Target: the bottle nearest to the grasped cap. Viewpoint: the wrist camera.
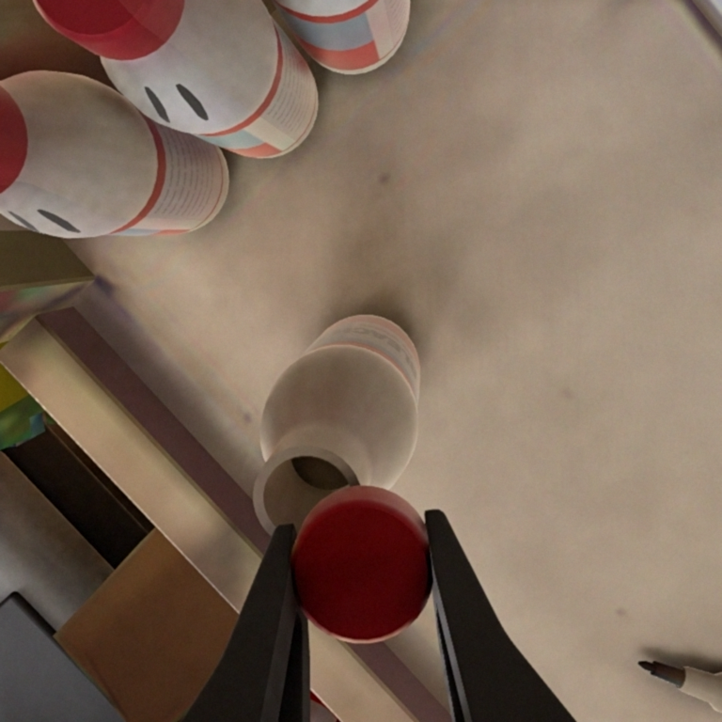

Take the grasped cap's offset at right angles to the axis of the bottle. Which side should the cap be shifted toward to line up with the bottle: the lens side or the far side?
the lens side
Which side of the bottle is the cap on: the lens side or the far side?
the far side
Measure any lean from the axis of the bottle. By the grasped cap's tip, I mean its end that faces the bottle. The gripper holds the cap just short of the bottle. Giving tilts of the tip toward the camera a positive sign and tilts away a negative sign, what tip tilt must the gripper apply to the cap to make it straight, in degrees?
+10°
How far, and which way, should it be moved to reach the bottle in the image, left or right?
13.1 mm left
